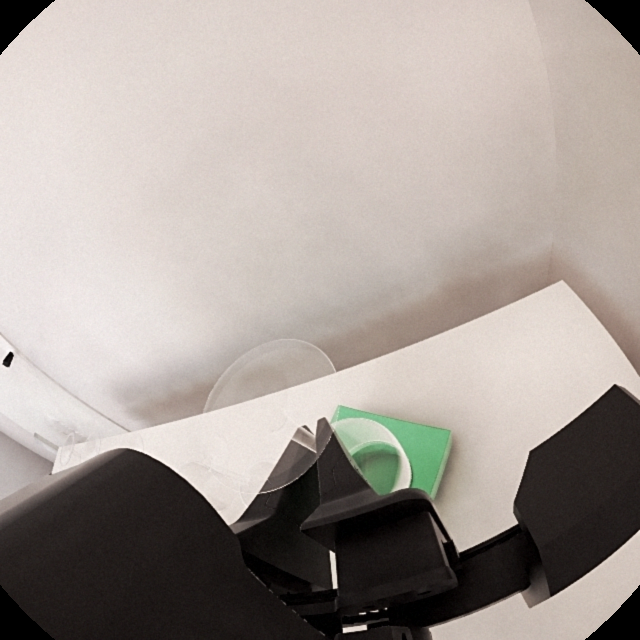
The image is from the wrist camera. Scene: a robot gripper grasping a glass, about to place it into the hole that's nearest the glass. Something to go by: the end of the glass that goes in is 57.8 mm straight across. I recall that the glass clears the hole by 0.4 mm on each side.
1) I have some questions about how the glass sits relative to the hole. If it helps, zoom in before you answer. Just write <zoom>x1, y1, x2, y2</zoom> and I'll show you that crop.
<zoom>190, 280, 490, 580</zoom>
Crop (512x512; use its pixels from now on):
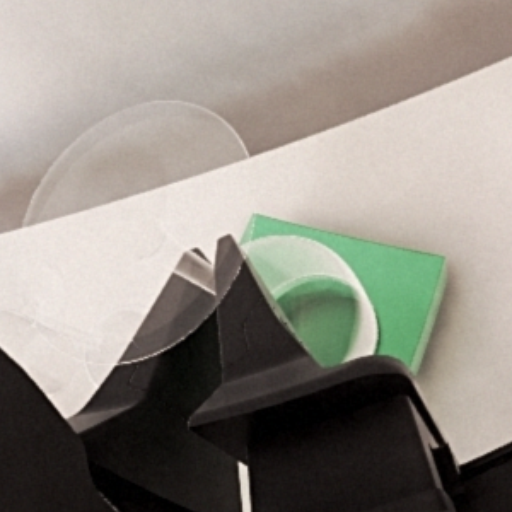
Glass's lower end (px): [313, 336]
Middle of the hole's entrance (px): [316, 339]
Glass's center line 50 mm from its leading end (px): [271, 313]
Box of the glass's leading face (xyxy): [251, 275, 378, 399]
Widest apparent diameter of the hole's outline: 127 px
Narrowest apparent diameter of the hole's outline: 116 px
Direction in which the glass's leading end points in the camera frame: [0.43, 0.61, 0.67]
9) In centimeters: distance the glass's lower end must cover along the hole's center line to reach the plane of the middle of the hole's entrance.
Can't tell exactly from this far: roughly 0.30 to 2.80 cm. A closer look would settle it.
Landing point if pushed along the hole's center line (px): [326, 344]
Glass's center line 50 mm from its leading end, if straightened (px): [273, 311]
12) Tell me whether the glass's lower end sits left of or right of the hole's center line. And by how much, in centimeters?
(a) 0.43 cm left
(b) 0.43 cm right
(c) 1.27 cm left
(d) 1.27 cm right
b
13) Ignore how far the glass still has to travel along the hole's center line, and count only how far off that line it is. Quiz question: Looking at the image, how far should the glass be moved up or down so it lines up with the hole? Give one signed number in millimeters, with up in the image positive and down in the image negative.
+3.1 mm
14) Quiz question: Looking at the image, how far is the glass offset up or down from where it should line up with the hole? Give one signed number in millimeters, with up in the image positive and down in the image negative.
-3.1 mm
